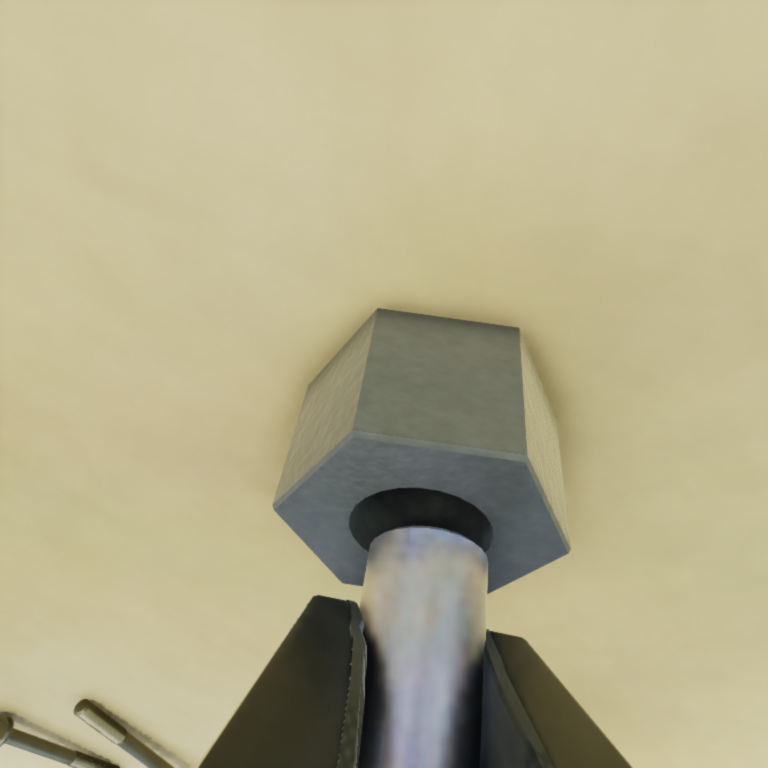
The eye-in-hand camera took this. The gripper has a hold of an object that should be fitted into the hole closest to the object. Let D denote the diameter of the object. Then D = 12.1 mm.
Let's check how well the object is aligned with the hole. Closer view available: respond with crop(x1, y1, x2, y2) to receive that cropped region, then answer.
crop(230, 338, 660, 768)
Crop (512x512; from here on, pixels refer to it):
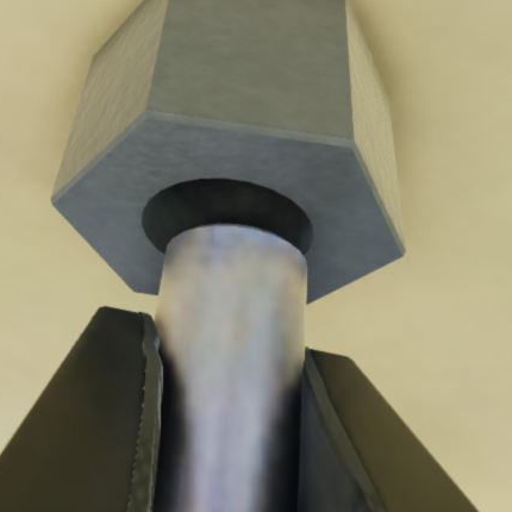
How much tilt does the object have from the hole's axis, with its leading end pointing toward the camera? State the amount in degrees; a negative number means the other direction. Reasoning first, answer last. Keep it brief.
Leading end at (236, 254)
10 mm back along its center line: (224, 374)
If it were straight, that would be at (227, 370)
The difference has a component of 4.3 px away from the camera
At about 5.53 px/mm, that's 4.3 / 5.53 = 0.8 mm
Its back end leans asin(0.8 / 10) = 5° that way, so its leading end points toward the camera
Final answer: 5
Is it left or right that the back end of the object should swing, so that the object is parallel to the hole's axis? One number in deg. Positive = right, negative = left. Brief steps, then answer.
Leading end at (236, 254)
10 mm back along its center line: (224, 374)
If it were straight, that would be at (227, 370)
The difference has a component of 2.8 px left
At about 13.12 px/mm, that's 2.8 / 13.12 = 0.2 mm
Its back end leans asin(0.2 / 10) = 1° that way, so its leading end points right
Final answer: 1
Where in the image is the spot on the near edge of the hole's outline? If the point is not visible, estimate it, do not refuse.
(230, 178)
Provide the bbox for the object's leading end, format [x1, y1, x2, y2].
[167, 218, 307, 286]
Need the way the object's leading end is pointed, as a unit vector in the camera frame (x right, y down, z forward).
[0.14, -0.74, 0.66]
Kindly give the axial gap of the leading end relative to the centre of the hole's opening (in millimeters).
2.3 mm
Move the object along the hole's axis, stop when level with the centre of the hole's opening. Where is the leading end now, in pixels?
(238, 231)
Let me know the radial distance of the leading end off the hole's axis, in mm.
1.0 mm
